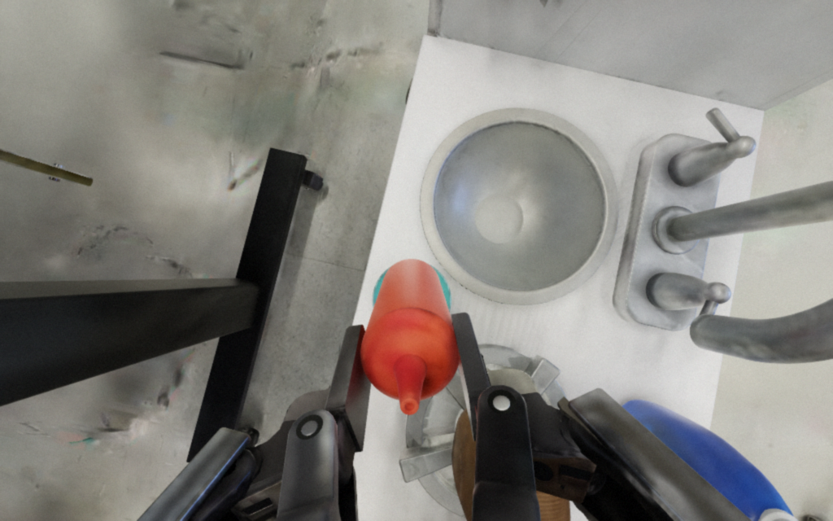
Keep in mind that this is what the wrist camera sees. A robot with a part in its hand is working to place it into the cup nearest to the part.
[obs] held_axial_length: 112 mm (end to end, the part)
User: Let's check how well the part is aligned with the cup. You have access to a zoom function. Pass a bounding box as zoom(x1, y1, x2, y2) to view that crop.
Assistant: zoom(280, 130, 600, 450)
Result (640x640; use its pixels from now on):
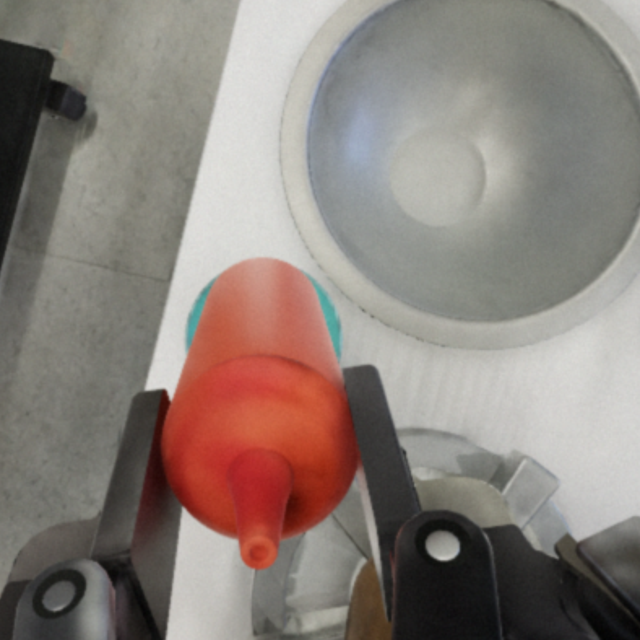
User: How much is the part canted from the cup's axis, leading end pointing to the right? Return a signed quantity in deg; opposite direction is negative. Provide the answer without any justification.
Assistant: 0
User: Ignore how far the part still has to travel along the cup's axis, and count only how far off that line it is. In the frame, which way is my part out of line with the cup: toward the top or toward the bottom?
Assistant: top
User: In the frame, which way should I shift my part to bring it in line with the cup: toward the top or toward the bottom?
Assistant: bottom
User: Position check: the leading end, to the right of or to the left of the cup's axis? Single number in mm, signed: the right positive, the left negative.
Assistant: 0
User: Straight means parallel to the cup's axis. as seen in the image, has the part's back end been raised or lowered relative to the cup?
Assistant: it's been lowered.
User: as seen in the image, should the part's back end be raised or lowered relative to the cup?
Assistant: it should be raised.
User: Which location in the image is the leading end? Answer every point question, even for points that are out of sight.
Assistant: (262, 312)
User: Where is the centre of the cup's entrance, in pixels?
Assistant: (263, 339)
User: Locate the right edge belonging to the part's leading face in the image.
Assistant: (319, 312)
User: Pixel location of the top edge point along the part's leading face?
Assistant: (262, 256)
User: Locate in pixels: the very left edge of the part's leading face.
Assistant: (205, 312)
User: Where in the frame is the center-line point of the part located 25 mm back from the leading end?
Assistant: (262, 339)
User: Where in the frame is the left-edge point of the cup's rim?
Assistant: (187, 339)
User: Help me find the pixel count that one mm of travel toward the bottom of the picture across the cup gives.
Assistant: 3.3
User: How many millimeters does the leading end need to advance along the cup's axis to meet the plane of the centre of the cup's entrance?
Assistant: Can't tell exactly when looking along the axis: roughly 0 to 10 mm. A side view would settle it.
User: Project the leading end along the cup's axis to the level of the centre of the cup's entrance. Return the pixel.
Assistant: (262, 311)
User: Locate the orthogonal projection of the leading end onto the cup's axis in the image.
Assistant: (263, 341)
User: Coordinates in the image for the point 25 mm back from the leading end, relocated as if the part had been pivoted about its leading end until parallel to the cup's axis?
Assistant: (262, 313)
